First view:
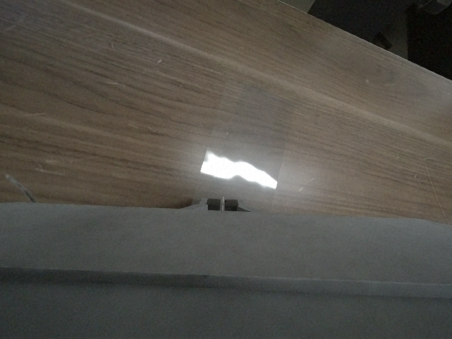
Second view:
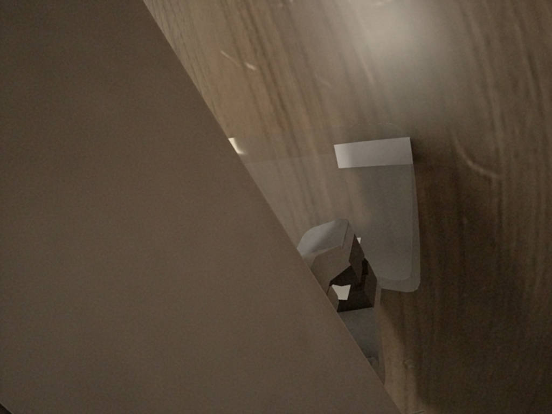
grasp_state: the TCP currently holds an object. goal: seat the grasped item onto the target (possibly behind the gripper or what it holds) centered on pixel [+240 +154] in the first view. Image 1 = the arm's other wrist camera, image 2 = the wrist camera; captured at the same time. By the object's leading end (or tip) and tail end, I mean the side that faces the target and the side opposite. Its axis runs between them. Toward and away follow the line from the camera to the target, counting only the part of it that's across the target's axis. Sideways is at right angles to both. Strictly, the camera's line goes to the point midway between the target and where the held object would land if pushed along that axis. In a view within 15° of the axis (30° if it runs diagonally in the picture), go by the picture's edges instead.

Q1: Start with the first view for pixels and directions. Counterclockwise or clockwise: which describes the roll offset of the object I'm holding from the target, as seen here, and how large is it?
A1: Clockwise, 4°.
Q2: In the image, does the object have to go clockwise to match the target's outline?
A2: No.
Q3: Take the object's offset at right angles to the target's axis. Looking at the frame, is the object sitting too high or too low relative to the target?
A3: Too low
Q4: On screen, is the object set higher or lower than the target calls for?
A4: lower
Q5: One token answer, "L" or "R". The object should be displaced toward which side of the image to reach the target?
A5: L
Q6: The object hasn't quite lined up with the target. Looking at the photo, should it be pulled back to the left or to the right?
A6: It should be pulled back to the left.
